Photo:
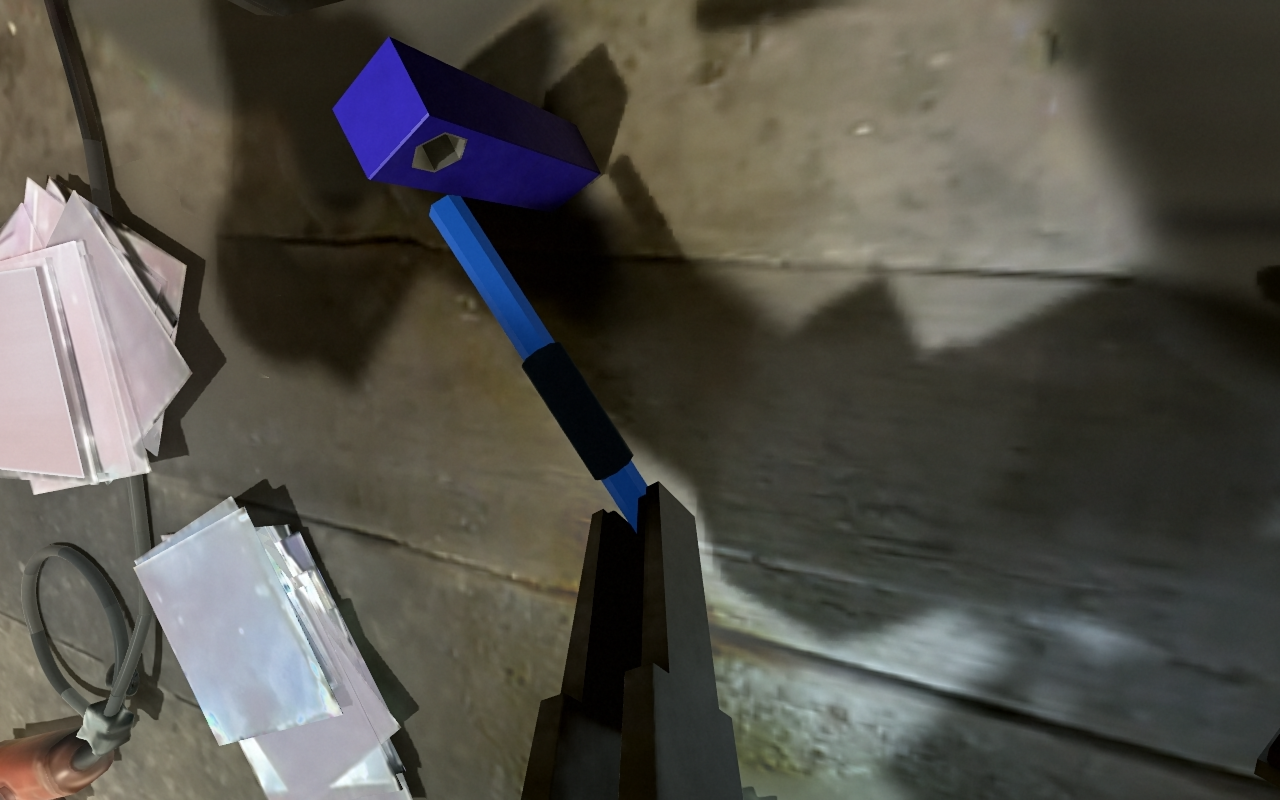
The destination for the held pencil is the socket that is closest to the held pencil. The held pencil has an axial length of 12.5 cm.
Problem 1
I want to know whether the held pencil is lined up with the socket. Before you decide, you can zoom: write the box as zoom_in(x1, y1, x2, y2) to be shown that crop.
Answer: zoom_in(280, 20, 560, 300)
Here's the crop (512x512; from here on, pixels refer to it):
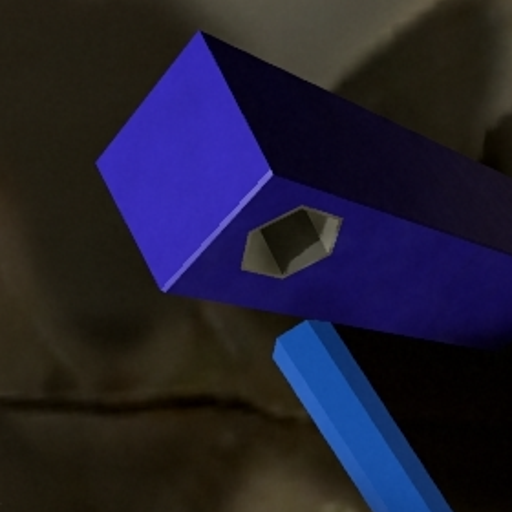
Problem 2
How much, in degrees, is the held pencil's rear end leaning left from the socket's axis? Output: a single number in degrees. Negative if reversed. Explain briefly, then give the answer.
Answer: Leading end at (301, 339)
20 mm back along its center line: (380, 461)
If it were straight, that would be at (366, 466)
The difference has a component of 14.4 px right
At about 7.23 px/mm, that's 14.4 / 7.23 = 2.0 mm
Its rear end leans asin(2.0 / 20) = 6° that way, so its leading end points left
Final answer: -6
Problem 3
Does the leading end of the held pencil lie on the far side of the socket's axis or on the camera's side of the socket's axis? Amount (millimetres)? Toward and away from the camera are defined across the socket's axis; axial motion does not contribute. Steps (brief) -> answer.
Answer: Leading end at (301, 339), socket at (291, 243)
Gap along the axis ≈ 13.9 mm
Pushed straight in, it lands at (255, 250)
Its miss has a component of 7.2 px towards the camera
Scale that way ≈ 4.17 px/mm
Offset = 7.2 / 4.17 = 1.7 mm
Final answer: 1.7 mm to the camera's side
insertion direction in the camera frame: [-0.46, -0.89, 0.00]
